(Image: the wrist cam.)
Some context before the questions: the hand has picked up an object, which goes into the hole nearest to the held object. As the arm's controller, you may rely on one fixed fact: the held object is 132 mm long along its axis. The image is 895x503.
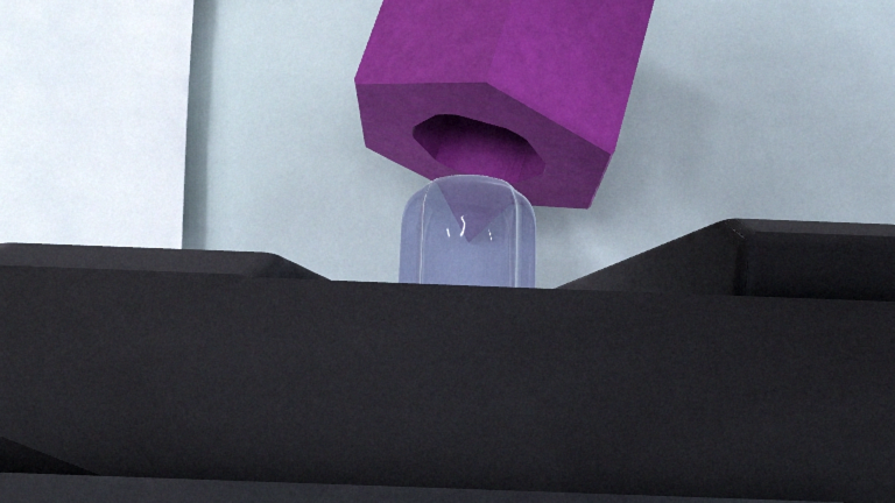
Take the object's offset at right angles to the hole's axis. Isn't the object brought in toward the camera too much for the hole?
Yes
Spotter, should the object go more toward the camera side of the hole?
No
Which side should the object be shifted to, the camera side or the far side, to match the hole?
The far side, 6.4 mm.
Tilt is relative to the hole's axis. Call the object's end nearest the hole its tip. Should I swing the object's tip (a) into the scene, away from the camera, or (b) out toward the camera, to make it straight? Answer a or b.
b
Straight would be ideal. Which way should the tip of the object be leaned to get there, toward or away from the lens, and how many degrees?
Toward the lens, 3°
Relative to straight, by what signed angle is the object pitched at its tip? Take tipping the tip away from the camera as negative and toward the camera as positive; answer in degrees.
-3°
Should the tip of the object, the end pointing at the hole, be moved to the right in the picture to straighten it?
Yes
